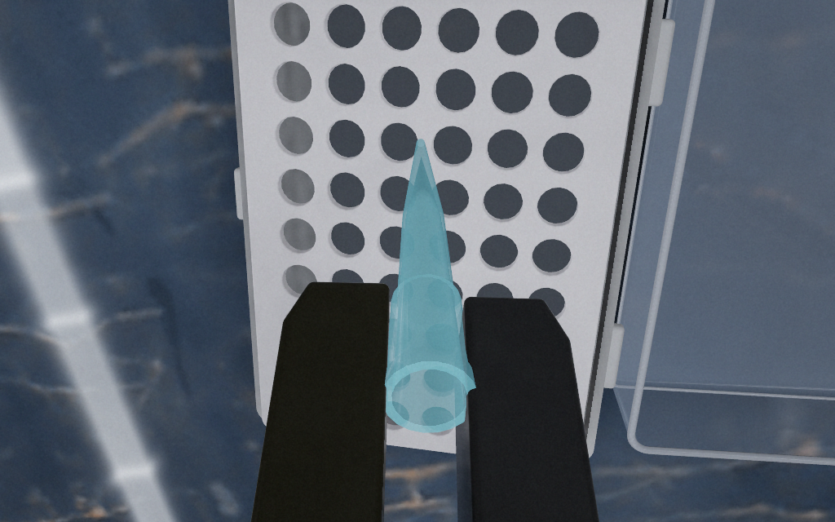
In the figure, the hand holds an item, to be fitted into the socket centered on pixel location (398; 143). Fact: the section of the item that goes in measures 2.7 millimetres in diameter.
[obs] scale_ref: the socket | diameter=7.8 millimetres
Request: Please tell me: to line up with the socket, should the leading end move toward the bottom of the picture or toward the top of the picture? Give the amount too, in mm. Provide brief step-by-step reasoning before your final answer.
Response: Leading end at [420, 142], socket at [398, 143]
Gap along the axis ≈ 2.8 mm
Pushed straight in, it lands at [422, 140]
Its miss has a component of 3.8 px toward the top of the picture
Scale that way ≈ 5.15 px/mm
Offset = 3.8 / 5.15 = 0.7 mm
So: 0.7 mm down

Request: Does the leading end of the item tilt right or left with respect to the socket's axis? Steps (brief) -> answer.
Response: Leading end at [420, 142]
50 mm back along its center line: [425, 287]
If it were straight, that would be at [354, 220]
The difference has a component of 68.2 px right
At about 8.17 px/mm, that's 68.2 / 8.17 = 8.3 mm
Its back end leans asin(8.3 / 50) = 10° that way, so its leading end points left
So: Left

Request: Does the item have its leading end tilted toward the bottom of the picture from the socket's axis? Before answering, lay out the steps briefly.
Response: Leading end at [420, 142]
50 mm back along its center line: [425, 287]
If it were straight, that would be at [354, 220]
The difference has a component of 67.8 px toward the bottom of the picture
At about 7.8 px/mm, that's 67.8 / 7.8 = 8.7 mm
Its back end leans asin(8.7 / 50) = 10° that way, so its leading end points toward the top of the picture
So: No

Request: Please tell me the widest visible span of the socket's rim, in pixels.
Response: 40

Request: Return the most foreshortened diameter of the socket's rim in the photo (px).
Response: 38

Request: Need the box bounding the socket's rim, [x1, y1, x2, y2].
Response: [378, 123, 417, 162]

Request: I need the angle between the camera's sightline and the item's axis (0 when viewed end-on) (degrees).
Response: 20

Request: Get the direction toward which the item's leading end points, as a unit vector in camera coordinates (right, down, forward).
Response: [-0.01, -0.51, 0.86]

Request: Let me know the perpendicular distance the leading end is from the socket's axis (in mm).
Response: 5.0
